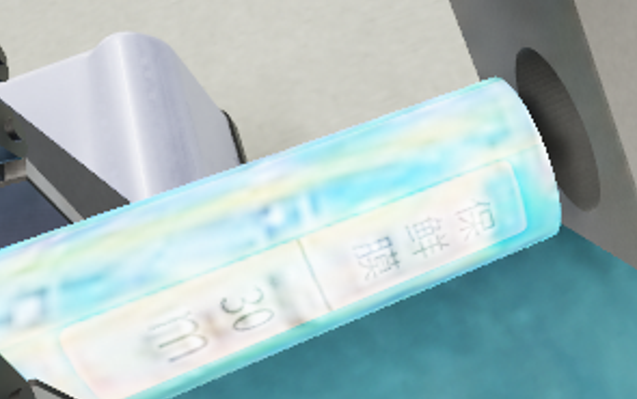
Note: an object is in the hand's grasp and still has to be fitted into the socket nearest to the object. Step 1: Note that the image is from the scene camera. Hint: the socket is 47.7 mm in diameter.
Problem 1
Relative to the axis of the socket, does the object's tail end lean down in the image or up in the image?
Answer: up
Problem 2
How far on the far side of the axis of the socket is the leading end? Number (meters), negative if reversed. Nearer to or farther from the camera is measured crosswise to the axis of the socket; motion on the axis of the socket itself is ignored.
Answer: 0.0051
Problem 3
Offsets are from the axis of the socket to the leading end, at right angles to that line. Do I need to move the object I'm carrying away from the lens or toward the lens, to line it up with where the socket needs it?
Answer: I need to move it toward the lens.
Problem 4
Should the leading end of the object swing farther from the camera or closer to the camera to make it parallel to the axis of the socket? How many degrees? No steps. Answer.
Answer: 3 deg closer
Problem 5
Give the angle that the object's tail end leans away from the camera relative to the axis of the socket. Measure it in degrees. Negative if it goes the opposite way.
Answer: -3
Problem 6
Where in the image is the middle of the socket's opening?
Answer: (554, 132)
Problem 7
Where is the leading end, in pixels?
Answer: (521, 157)
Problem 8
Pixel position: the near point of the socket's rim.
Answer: (581, 119)
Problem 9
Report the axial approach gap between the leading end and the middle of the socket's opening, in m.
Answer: 0.0099
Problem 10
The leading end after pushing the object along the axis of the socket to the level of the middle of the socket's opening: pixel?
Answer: (553, 143)
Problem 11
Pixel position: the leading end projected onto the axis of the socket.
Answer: (521, 146)
